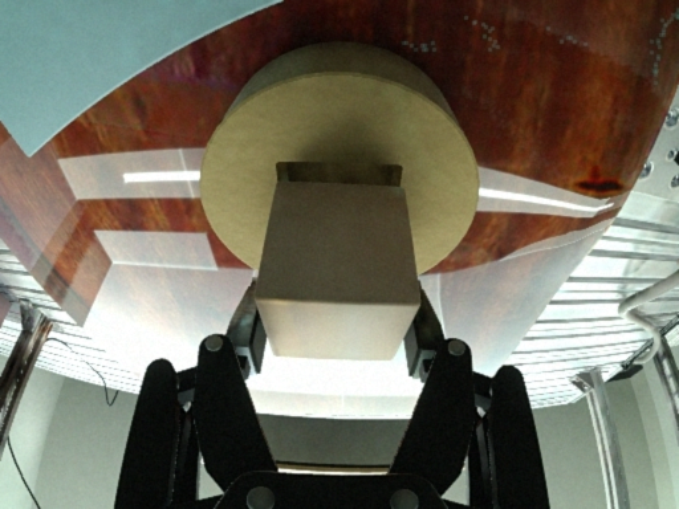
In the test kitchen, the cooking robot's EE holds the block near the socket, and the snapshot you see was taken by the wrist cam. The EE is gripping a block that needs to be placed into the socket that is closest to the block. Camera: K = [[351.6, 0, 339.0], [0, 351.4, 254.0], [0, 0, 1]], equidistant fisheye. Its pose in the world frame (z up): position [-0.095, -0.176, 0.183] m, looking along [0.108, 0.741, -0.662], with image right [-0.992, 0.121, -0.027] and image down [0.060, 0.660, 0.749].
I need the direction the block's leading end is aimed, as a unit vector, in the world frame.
[0.00, -0.08, -1.00]

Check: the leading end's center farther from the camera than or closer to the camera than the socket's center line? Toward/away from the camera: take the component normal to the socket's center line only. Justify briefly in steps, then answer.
Leading end at [338, 225], socket at [338, 210]
Gap along the axis ≈ 7.0 mm
Pushed straight in, it lands at [338, 215]
Its miss has a component of 5.0 px farther from the camera
Scale that way ≈ 1.49 px/mm
Offset = 5.0 / 1.49 = 3.4 mm
Final answer: Farther

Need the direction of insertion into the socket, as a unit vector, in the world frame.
[0.00, 0.00, -1.00]

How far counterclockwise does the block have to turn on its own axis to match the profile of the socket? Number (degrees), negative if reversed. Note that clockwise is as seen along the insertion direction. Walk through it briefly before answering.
Across its leading end, its midline runs from [281, 223] to [395, 227]
Matched to the socket, that would run from [281, 224] to [395, 226]
So it's rolled about 2° clockwise
Final answer: 2

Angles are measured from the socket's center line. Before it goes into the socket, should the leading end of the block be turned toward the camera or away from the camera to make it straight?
away

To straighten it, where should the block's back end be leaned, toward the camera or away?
It should be leaned toward the camera.

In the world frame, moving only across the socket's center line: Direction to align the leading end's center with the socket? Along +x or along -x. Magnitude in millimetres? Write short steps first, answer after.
Move right ≈ -0.3 mm, along [-0.99, 0.15, 0.00]
Move farther from the camera ≈ -3.4 mm, along [0.15, 0.99, 0.00]
x: -0.3 × -0.99 + -3.4 × 0.15 = -0.2 mm
Final answer: 0.2 mm -x

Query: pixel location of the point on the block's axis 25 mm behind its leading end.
[337, 266]

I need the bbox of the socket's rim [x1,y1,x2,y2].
[275, 161, 403, 251]

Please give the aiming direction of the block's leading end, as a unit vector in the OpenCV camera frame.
[0.02, -0.80, 0.60]

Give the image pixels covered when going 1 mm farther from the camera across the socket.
1.5

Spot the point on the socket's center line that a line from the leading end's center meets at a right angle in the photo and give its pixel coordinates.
[337, 220]

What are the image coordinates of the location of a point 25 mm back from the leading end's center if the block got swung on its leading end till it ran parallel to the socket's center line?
[336, 264]
